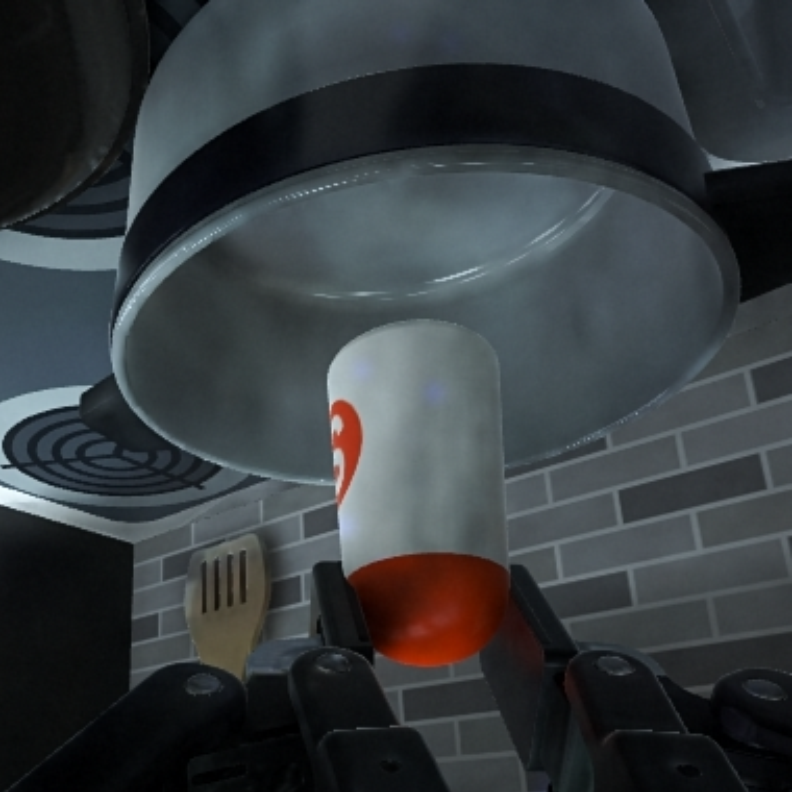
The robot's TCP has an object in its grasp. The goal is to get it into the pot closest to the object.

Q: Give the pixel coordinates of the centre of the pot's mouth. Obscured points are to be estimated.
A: (411, 375)
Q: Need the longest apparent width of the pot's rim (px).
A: 606 px
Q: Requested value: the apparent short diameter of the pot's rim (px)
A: 300 px
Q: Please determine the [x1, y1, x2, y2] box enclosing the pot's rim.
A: [125, 175, 726, 484]
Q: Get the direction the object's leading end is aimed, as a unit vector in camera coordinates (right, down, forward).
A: [0.01, -0.91, 0.40]
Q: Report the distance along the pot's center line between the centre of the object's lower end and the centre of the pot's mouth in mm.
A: 2.5 mm
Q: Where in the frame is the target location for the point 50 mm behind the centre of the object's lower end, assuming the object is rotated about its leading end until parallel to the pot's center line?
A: (432, 608)
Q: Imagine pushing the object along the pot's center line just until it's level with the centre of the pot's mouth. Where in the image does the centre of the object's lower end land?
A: (410, 354)
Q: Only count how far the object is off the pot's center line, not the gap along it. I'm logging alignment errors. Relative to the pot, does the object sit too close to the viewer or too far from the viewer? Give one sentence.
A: It sits too close to the viewer.
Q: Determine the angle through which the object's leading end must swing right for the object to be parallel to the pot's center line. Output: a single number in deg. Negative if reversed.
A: -1
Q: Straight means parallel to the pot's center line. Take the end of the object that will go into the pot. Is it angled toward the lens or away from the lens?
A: Away from the lens
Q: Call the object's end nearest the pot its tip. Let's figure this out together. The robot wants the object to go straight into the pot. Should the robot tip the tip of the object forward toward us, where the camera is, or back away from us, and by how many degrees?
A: Forward toward us, 5 degrees.
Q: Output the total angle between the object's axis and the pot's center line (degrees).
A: 5°
